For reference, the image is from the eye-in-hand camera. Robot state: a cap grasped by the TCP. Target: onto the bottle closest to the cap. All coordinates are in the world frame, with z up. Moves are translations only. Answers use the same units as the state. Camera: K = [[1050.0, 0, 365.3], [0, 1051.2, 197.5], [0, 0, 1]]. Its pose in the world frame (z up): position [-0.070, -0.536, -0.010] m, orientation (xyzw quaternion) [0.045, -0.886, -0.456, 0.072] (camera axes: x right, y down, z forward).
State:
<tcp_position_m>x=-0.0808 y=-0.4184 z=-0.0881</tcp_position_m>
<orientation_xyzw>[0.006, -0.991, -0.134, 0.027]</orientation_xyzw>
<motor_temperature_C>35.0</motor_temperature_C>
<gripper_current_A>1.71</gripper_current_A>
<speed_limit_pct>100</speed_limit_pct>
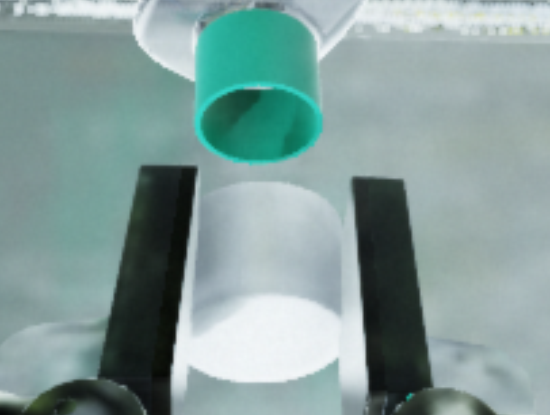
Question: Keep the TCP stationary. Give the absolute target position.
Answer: x=-0.0808 y=-0.4184 z=-0.0881
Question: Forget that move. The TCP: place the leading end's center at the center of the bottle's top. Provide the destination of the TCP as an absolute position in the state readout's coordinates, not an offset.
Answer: x=-0.0814 y=-0.4156 z=-0.1101
